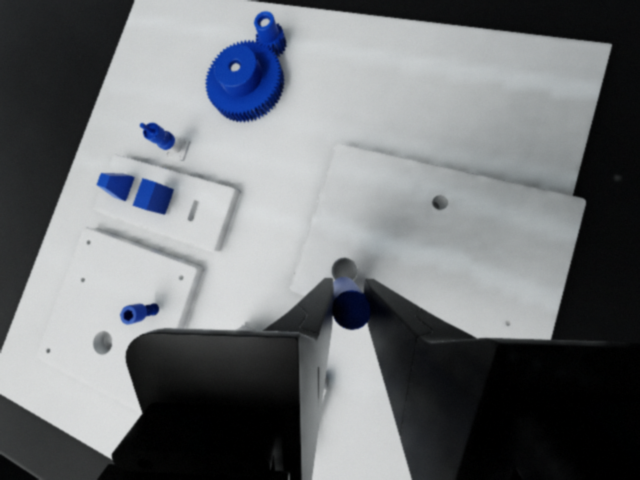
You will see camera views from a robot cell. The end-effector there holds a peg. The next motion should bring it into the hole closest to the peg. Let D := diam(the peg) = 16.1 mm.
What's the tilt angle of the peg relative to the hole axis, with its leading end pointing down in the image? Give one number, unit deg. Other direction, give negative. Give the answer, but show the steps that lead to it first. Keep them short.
Leading end at [343, 289]
30 mm back along its center line: [347, 300]
If it were straight, that would be at [341, 296]
The difference has a component of 3.2 px down in the image
At about 2.06 px/mm, that's 3.2 / 2.06 = 1.6 mm
Its rear end leans asin(1.6 / 30) = 3° that way, so its leading end points up in the image
=> -3
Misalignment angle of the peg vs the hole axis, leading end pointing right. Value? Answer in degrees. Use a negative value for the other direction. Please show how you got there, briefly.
Leading end at [343, 289]
30 mm back along its center line: [347, 300]
If it were straight, that would be at [341, 296]
The difference has a component of 6.4 px right
At about 2.03 px/mm, that's 6.4 / 2.03 = 3.2 mm
Its rear end leans asin(3.2 / 30) = 6° that way, so its leading end points left
=> -6
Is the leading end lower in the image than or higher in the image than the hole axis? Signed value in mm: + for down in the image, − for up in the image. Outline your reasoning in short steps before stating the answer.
Leading end at [343, 289], hole at [344, 270]
Gap along the axis ≈ 1.6 mm
Pushed straight in, it lands at [344, 289]
Its miss has a component of 18.5 px down in the image
Scale that way ≈ 1.58 px/mm
Offset = 18.5 / 1.58 = 11.7 mm
=> 11.7
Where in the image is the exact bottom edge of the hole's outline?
[344, 284]
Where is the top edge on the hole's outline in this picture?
[344, 257]
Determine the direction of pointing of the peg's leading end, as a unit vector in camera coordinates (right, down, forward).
[0.04, 0.05, 1.00]
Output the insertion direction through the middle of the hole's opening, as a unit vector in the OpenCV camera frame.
[0.15, 0.10, 0.98]
